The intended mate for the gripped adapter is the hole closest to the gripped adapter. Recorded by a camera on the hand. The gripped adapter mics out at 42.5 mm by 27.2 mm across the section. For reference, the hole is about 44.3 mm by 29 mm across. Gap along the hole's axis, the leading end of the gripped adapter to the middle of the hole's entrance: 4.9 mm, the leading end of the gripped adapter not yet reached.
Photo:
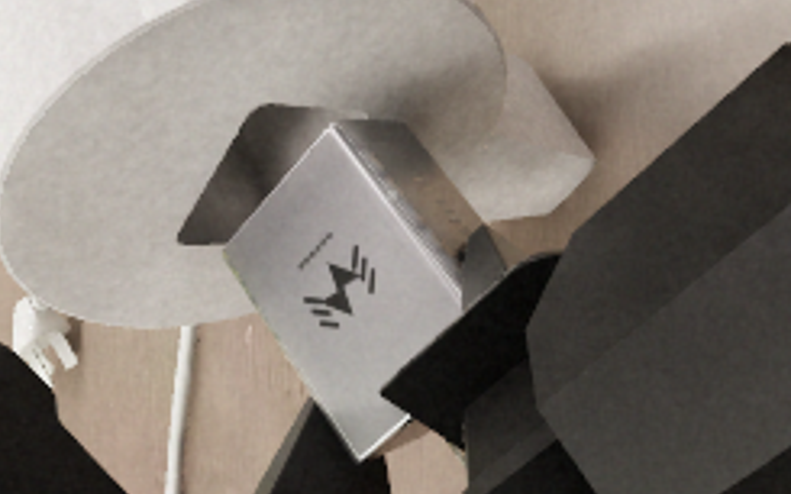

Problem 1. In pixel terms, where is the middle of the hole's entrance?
(270, 180)

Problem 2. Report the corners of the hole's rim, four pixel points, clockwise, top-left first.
(255, 101), (374, 112), (282, 243), (170, 245)

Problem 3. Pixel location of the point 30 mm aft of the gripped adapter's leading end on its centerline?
(393, 300)

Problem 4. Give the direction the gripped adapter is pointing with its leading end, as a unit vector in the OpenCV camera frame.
[-0.55, -0.74, 0.39]

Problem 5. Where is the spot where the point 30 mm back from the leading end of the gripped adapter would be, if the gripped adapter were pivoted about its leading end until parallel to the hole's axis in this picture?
(367, 305)

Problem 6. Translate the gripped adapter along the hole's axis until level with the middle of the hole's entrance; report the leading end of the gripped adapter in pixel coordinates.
(304, 169)

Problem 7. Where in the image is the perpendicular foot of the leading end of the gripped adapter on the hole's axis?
(278, 198)

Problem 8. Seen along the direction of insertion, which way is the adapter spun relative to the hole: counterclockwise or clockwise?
It's spun clockwise.

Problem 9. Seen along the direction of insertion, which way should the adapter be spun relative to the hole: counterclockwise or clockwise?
It should be spun counterclockwise.

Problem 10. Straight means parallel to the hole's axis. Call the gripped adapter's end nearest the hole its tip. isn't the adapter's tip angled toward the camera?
yes

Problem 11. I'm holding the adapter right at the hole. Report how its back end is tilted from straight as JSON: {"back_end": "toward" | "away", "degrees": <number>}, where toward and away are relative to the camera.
{"back_end": "away", "degrees": 10}

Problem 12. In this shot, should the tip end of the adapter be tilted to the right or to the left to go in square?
It should be tilted to the right.

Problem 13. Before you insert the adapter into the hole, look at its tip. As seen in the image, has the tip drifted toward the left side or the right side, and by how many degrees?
The left side, 10 degrees

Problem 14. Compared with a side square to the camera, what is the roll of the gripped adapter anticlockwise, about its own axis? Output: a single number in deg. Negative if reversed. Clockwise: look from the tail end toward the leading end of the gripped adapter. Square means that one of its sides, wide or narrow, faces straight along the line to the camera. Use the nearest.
+30
